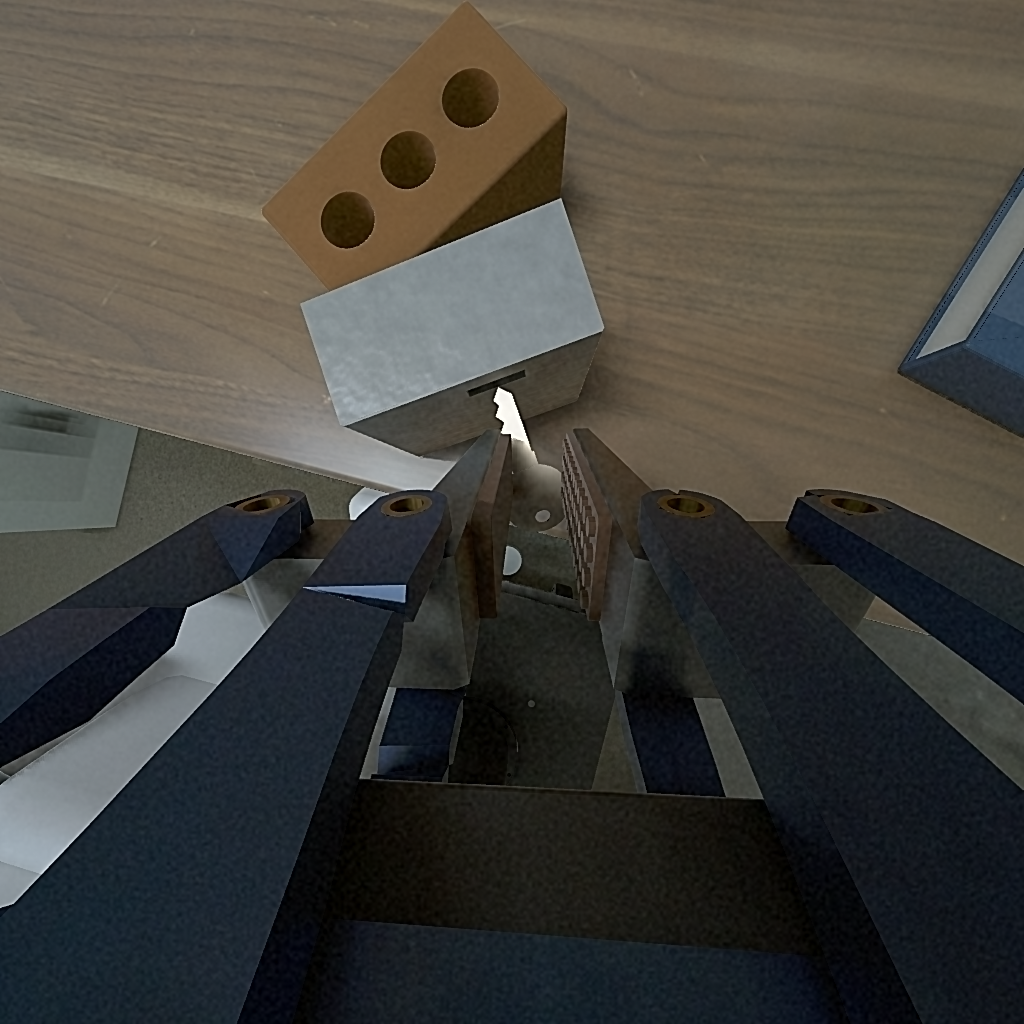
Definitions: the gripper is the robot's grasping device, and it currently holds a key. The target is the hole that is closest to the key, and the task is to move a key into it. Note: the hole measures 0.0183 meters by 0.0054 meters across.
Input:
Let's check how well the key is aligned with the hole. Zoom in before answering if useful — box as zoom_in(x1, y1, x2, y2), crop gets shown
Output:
zoom_in(370, 290, 590, 510)
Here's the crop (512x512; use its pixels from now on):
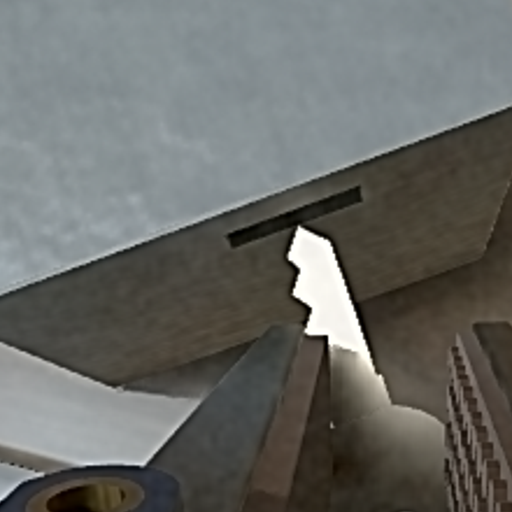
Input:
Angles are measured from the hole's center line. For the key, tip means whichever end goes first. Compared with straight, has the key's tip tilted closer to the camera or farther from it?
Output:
Closer to the camera.
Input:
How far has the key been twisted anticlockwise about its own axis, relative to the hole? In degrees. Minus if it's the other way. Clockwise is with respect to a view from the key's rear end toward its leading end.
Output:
1
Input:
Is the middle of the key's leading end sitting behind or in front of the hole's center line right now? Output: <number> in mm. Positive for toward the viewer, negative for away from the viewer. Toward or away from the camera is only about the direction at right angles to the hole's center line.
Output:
0
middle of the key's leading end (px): (300, 228)
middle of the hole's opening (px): (294, 217)
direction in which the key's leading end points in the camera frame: [-0.32, -0.94, -0.13]
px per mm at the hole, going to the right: 7.8
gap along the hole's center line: 2 mm
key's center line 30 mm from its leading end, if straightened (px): (374, 449)
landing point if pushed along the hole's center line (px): (297, 217)
